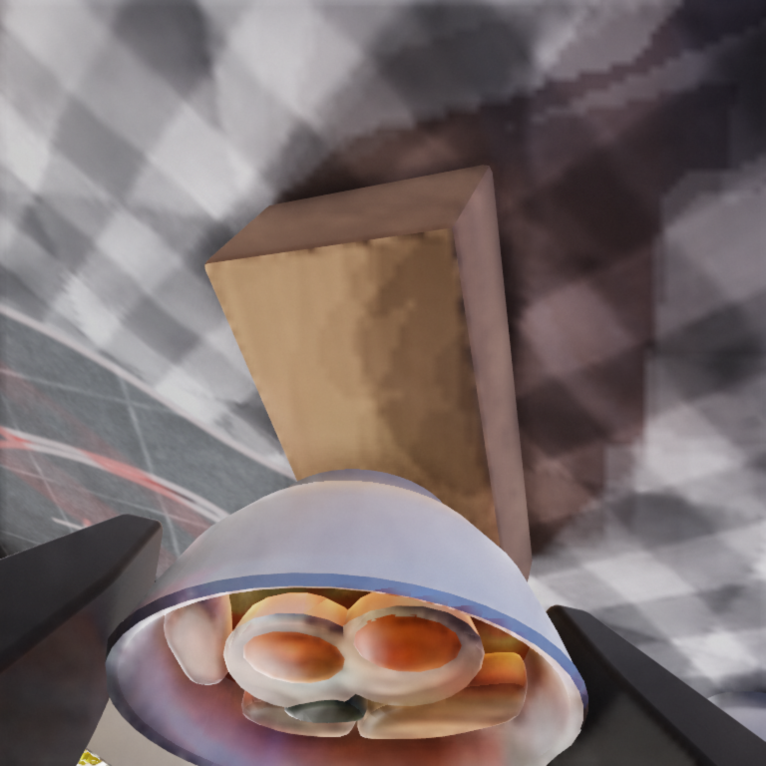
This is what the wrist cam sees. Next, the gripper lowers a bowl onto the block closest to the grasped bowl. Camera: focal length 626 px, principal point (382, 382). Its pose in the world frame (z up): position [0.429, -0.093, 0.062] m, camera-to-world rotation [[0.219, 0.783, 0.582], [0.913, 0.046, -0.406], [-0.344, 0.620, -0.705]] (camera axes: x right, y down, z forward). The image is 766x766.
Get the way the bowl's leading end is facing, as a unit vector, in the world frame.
[-0.04, -0.29, -0.96]

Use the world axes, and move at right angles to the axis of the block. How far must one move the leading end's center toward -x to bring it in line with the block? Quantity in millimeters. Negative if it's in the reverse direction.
0

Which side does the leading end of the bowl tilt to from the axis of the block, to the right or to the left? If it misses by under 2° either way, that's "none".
left

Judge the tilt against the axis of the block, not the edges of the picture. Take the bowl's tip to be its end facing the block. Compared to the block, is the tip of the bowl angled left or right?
Left.

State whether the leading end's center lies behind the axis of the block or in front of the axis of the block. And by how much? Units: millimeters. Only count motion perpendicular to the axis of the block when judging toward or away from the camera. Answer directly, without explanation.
0 mm

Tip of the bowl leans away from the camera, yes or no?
Yes

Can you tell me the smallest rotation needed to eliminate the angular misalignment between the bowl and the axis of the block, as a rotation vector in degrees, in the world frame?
[17, -2, 0]

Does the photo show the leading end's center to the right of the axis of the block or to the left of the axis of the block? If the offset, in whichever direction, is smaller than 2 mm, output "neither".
neither
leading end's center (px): (361, 533)
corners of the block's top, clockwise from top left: (189, 244), (454, 230), (523, 652), (351, 614)
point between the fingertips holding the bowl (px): (372, 592)
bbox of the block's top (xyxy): [189, 230, 523, 652]
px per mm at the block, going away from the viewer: 4.9
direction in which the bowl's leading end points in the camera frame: [0.06, -0.64, 0.77]
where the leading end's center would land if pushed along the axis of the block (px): (383, 485)
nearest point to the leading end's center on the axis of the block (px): (363, 533)
